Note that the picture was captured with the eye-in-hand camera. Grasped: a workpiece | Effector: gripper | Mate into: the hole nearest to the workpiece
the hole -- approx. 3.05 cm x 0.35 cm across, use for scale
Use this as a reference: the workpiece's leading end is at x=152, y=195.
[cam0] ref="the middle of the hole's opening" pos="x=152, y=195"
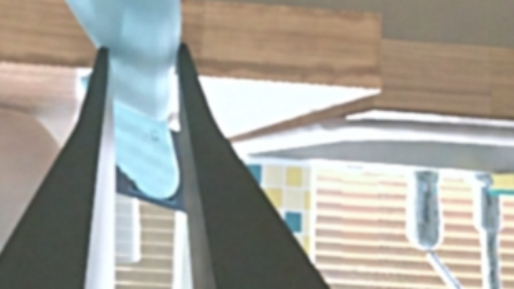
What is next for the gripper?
Swing the workpiece's rear end 14° down in the image, pivoting on its leading end. Twist it 4° counterclockwise, as seen from its rear end. Then guide it straight in.

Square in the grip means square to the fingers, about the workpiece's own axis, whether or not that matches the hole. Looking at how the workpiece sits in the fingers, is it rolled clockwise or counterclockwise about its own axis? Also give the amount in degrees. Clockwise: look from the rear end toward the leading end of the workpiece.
23° clockwise

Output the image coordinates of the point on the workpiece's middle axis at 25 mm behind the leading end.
x=151, y=185

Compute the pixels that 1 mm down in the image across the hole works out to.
1.6

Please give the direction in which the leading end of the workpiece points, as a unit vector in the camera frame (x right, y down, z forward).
[0.07, 0.41, 0.91]

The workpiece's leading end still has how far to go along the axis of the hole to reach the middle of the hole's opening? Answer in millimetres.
Unclear from nearly end-on: probably 0 to 32 mm. A look from the side would settle it.

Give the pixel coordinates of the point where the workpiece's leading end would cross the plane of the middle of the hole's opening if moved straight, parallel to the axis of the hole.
x=152, y=195
